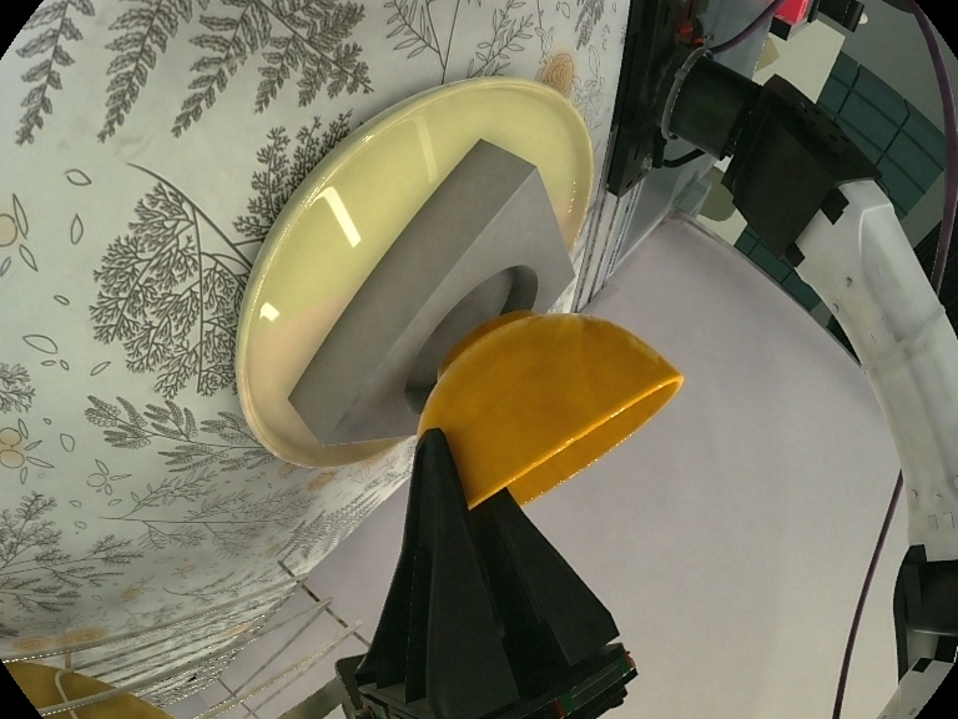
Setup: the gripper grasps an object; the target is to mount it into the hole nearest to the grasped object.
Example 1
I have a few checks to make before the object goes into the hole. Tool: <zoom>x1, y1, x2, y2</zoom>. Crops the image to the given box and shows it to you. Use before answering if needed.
<zoom>320, 160, 660, 500</zoom>
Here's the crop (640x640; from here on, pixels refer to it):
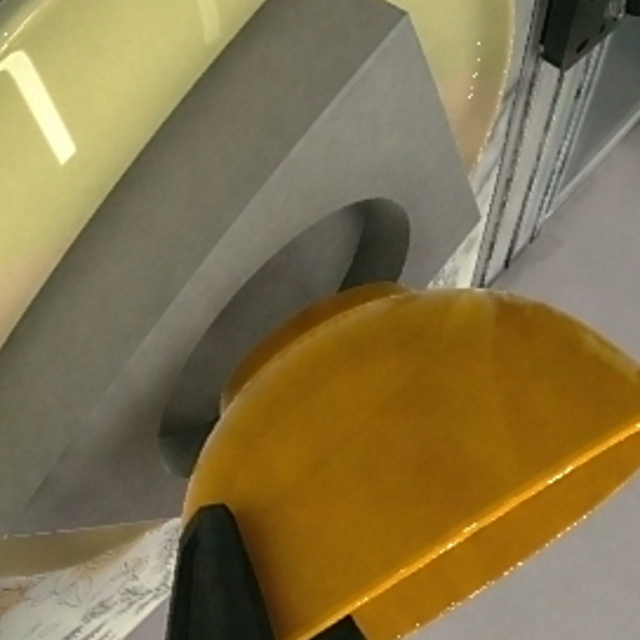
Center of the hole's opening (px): [294, 347]
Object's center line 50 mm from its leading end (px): [443, 546]
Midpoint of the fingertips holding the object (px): [210, 538]
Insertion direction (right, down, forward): [-0.71, -0.62, 0.33]
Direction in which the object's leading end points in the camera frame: [-0.48, -0.76, 0.44]
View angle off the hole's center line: 69 deg
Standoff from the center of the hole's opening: 10 mm
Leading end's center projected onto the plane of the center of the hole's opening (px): [294, 337]
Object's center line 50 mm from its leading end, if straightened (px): [491, 507]

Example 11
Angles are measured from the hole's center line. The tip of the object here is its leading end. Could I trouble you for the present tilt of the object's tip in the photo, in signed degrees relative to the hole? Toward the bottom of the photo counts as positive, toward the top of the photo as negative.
-15°

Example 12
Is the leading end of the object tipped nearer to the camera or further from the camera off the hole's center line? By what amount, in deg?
Further, 8 deg

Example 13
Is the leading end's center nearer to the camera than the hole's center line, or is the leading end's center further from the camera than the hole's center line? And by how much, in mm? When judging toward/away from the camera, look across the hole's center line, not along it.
Nearer, 5 mm

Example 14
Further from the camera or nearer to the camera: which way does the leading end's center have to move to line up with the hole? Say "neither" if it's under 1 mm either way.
Further
